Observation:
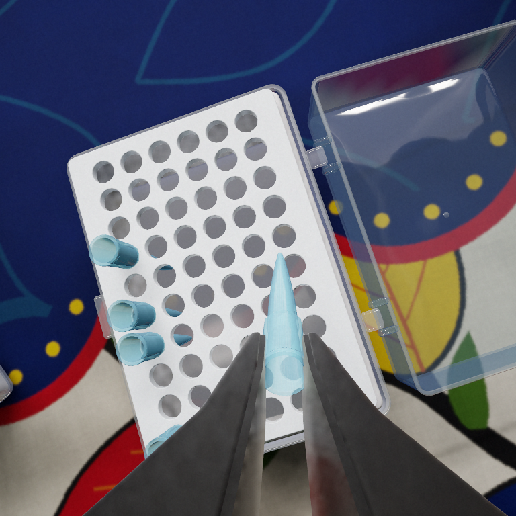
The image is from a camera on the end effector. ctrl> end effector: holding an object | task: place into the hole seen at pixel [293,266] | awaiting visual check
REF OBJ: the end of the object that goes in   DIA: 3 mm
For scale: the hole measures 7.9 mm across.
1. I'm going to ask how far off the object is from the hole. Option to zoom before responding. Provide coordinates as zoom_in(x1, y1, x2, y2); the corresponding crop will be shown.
zoom_in(220, 200, 350, 330)
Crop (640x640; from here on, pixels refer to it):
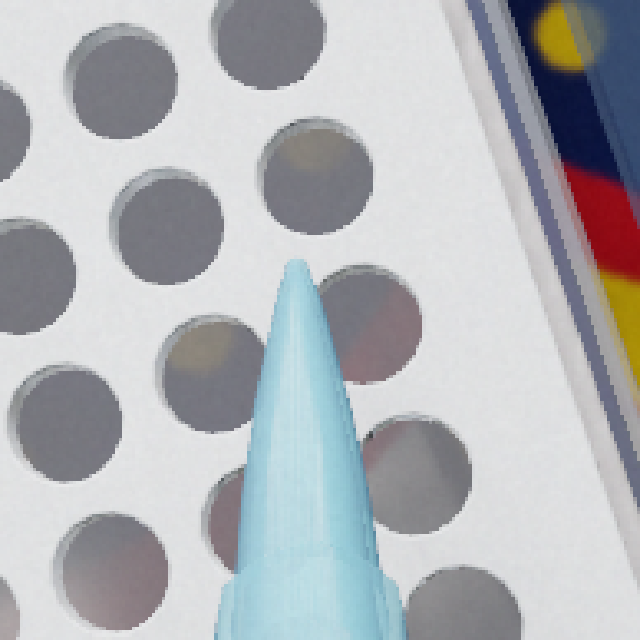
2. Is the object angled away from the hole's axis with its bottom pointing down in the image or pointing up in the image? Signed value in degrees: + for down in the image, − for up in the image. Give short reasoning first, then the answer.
Bottom at (296, 268)
50 mm back along its center line: (309, 610)
If it were straight, that would be at (207, 146)
The difference has a component of 458.2 px down in the image
At about 21.97 px/mm, that's 458.2 / 21.97 = 20.9 mm
Its tail end leans asin(20.9 / 50) = 25° that way, so its bottom points up in the image
So: -25
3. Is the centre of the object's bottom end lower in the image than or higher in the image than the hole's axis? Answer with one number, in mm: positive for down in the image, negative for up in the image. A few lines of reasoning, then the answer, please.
Bottom at (296, 268), hole at (363, 325)
Gap along the axis ≈ 6.9 mm
Pushed straight in, it lands at (305, 279)
Its miss has a component of 46.2 px up in the image
Scale that way ≈ 14.97 px/mm
Offset = 46.2 / 14.97 = 3.1 mm
So: -3.1
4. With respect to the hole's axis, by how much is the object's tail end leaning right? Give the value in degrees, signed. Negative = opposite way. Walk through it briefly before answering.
Bottom at (296, 268)
50 mm back along its center line: (309, 610)
If it were straight, that would be at (207, 146)
The difference has a component of 91.3 px right
At about 21.8 px/mm, that's 91.3 / 21.8 = 4.2 mm
Its tail end leans asin(4.2 / 50) = 5° that way, so its bottom points left
So: 5
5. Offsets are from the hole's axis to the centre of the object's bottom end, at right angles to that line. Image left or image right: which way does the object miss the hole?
Image left
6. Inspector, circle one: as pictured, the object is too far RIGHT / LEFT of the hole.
Left
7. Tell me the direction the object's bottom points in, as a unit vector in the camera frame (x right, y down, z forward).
[0.03, -0.32, 0.95]
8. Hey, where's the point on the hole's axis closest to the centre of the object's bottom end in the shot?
(357, 315)
